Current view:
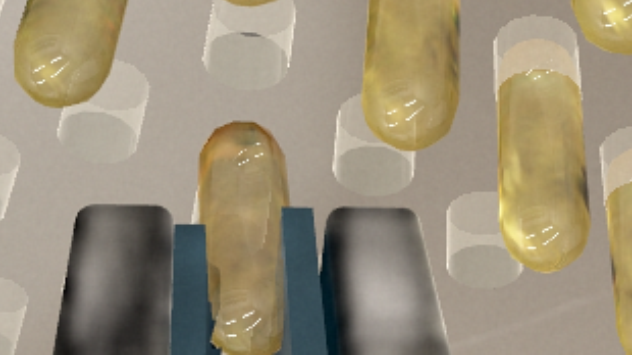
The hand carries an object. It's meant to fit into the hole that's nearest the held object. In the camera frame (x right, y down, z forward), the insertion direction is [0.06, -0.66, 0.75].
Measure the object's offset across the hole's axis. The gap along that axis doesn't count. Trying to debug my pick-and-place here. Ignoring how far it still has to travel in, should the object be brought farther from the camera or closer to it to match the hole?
Closer
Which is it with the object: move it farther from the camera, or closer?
Move it closer to the camera, 2.0 mm.
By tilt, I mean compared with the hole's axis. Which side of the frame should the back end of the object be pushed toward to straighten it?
Left
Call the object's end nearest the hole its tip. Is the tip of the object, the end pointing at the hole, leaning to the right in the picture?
No
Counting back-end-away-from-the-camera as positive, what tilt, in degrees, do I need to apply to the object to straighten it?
12 degrees
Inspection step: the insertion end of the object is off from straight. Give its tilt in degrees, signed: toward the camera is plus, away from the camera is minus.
-12°
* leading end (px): [239, 135]
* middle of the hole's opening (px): [245, 61]
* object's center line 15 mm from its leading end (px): [249, 292]
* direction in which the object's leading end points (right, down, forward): [-0.11, -0.52, 0.85]
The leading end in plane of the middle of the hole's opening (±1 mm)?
no
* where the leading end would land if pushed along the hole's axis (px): [248, 80]
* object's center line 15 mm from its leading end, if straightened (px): [211, 319]
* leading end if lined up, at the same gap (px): [237, 116]
